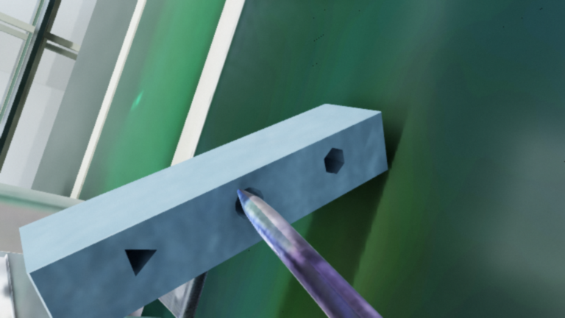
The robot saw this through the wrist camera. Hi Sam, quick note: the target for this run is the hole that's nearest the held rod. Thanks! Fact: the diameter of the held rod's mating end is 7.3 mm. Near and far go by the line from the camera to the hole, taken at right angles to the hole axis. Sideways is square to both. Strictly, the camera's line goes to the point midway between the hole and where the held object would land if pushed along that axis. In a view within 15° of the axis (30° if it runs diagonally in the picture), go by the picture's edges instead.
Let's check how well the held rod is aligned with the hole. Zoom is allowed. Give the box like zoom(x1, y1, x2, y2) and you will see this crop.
zoom(170, 130, 290, 250)
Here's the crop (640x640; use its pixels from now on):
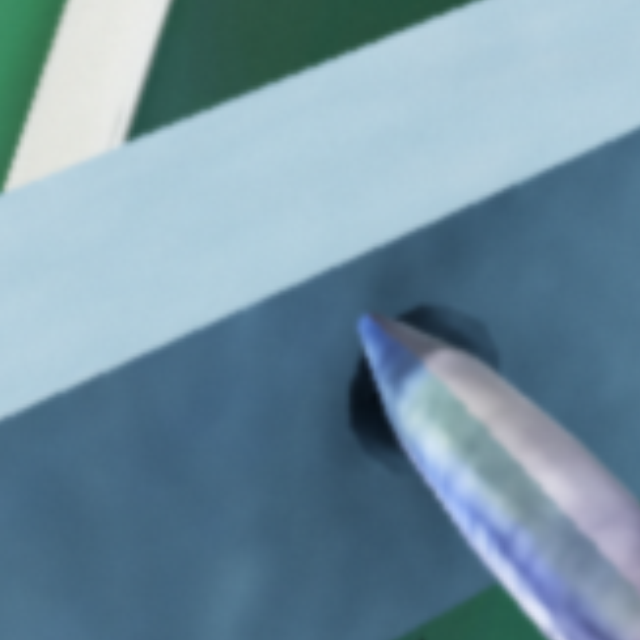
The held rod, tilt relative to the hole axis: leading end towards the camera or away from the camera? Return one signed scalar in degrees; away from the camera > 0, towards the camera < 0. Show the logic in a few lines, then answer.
If it were straight, the held rod would be seen about 33° from end-on
It's seen about 32° from end-on
Its tail end leans 33 - 32 = 1° towards the camera, so its leading end points away from the camera
Final answer: 1
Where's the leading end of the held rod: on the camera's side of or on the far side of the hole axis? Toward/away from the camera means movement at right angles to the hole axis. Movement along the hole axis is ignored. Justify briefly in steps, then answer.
Leading end at (371, 324), hole at (426, 389)
Gap along the axis ≈ 2.4 mm
Pushed straight in, it lands at (354, 315)
Its miss has a component of 98.9 px towards the camera
Scale that way ≈ 11.99 px/mm
Offset = 98.9 / 11.99 = 8.2 mm
Final answer: camera's side
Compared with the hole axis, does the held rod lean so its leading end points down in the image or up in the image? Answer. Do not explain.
up
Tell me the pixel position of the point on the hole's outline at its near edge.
(361, 354)
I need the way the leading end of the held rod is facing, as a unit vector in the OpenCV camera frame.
[-0.45, -0.33, 0.83]
